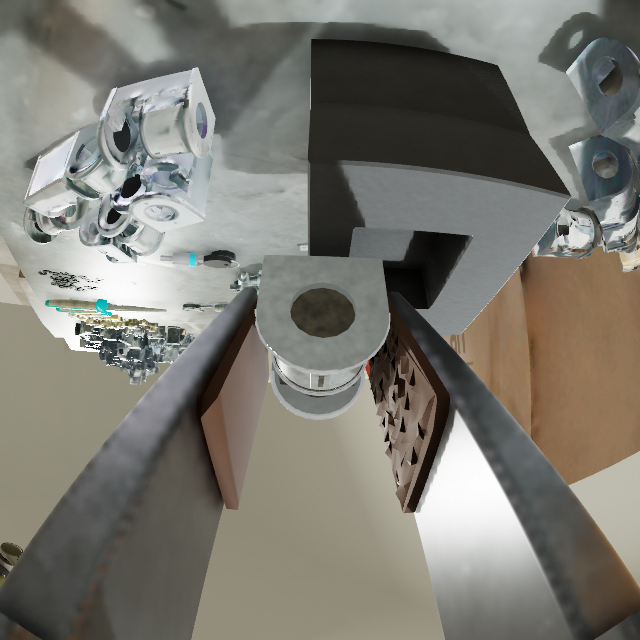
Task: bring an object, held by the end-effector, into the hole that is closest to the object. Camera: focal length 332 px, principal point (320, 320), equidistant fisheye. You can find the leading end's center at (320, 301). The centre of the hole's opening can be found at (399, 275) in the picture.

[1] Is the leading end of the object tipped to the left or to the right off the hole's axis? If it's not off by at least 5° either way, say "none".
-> none

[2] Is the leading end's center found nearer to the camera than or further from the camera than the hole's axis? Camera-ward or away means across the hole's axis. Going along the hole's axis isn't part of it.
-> Nearer

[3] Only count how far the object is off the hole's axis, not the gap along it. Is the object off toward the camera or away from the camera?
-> toward the camera

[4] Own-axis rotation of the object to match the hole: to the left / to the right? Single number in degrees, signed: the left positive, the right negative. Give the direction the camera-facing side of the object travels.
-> +0.6

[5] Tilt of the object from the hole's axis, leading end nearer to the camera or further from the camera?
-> Further

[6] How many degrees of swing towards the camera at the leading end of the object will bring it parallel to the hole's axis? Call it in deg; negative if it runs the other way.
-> +5.2
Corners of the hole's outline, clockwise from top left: (353, 226), (474, 236), (430, 309), (340, 307)
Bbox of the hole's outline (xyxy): [340, 226, 474, 309]
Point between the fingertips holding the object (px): (319, 337)
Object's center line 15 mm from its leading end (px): (319, 348)
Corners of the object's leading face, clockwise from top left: (264, 254), (381, 258), (360, 334), (275, 332)
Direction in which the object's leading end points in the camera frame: [0.01, -0.84, 0.54]

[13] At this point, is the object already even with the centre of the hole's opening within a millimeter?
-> No
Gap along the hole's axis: 9.5 mm
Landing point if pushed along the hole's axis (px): (320, 273)
